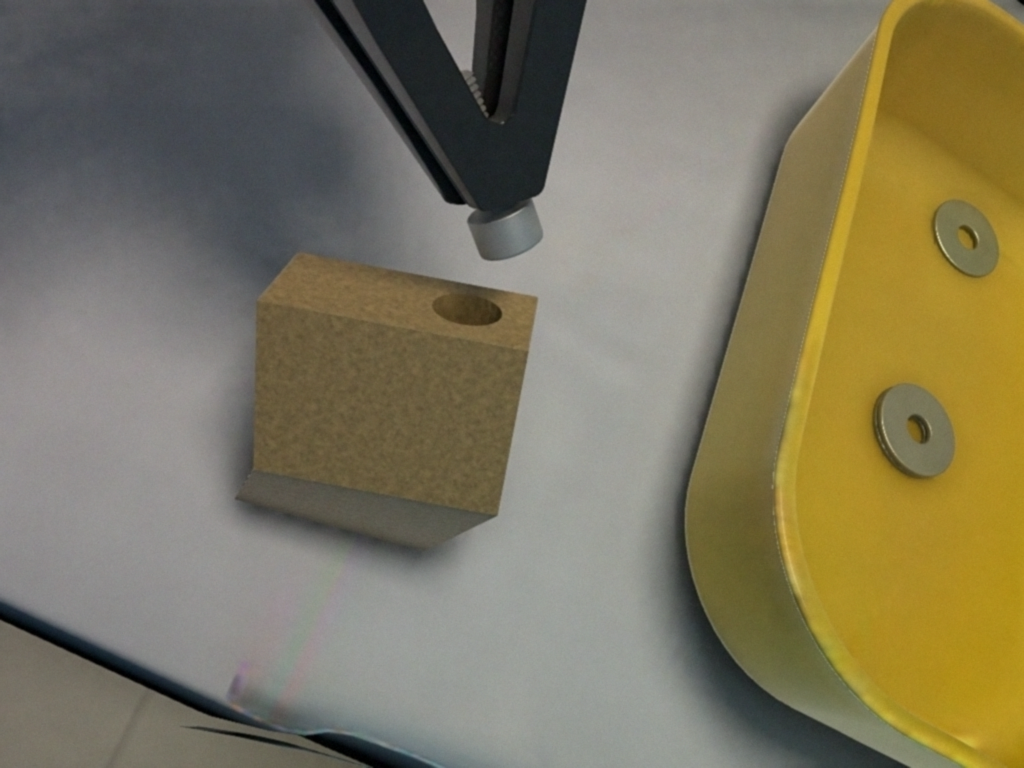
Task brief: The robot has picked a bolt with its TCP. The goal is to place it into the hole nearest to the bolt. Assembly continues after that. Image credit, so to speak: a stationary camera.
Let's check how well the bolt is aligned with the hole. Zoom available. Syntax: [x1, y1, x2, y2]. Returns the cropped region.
[370, 130, 590, 350]
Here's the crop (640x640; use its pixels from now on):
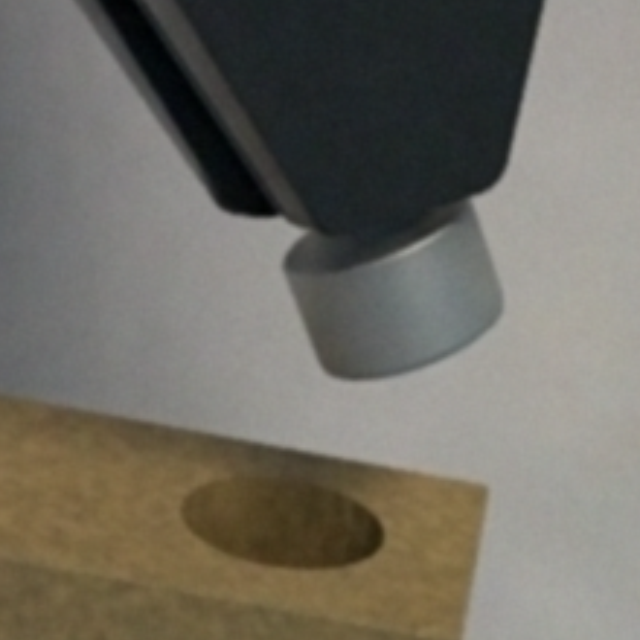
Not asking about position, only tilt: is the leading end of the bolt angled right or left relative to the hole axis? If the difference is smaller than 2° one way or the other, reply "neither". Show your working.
Leading end at (414, 339)
10 mm back along its center line: (363, 199)
If it were straight, that would be at (439, 193)
The difference has a component of 73.7 px left
At about 15.67 px/mm, that's 73.7 / 15.67 = 4.7 mm
Its back end leans asin(4.7 / 10) = 28° that way, so its leading end points right
Final answer: Right
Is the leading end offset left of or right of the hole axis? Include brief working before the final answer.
Leading end at (414, 339), hole at (283, 521)
Gap along the axis ≈ 13.3 mm
Pushed straight in, it lands at (384, 520)
Its miss has a component of 99.6 px right
Scale that way ≈ 14.78 px/mm
Offset = 99.6 / 14.78 = 6.7 mm
Final answer: Right
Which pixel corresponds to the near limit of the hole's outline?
(274, 567)
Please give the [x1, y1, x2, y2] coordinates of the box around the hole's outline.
[179, 476, 385, 570]
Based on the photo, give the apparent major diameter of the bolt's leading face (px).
198 px
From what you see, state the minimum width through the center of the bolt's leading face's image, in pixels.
66 px
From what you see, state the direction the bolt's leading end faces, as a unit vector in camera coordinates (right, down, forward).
[0.33, 0.82, 0.46]
